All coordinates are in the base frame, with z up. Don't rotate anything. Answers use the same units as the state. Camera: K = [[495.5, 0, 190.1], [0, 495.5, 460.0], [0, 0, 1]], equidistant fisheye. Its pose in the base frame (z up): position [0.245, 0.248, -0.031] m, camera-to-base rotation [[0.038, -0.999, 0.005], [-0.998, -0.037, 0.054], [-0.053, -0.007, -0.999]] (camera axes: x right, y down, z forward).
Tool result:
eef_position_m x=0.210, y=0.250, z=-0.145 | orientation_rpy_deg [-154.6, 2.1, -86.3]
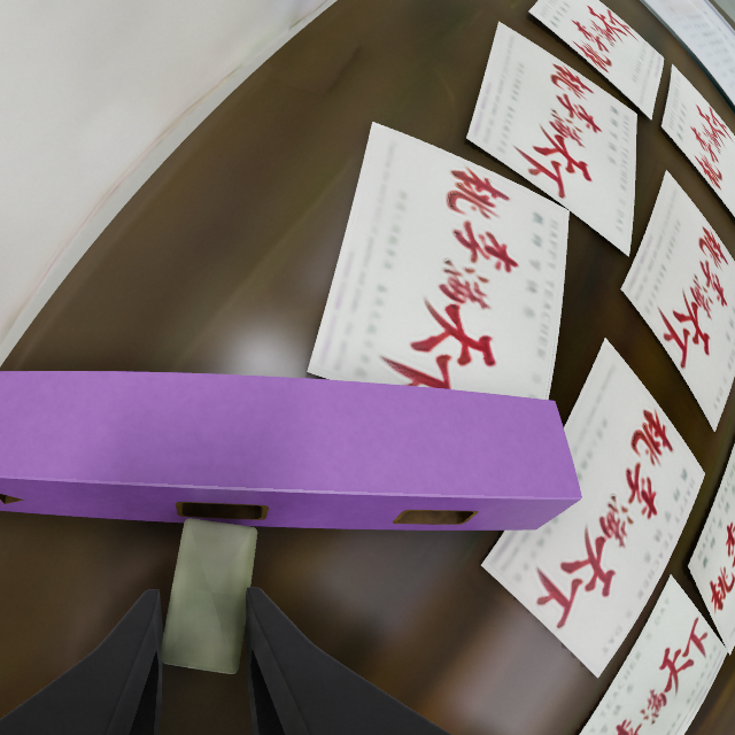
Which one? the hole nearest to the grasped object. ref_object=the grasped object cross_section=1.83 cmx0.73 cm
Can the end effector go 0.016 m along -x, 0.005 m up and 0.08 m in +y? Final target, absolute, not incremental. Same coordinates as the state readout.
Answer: x=0.194, y=0.330, z=-0.140
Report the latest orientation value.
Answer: [-154.6, 2.1, -86.3]
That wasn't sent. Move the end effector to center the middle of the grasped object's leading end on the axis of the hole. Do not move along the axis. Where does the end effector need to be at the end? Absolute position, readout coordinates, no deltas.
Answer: x=0.211, y=0.250, z=-0.143
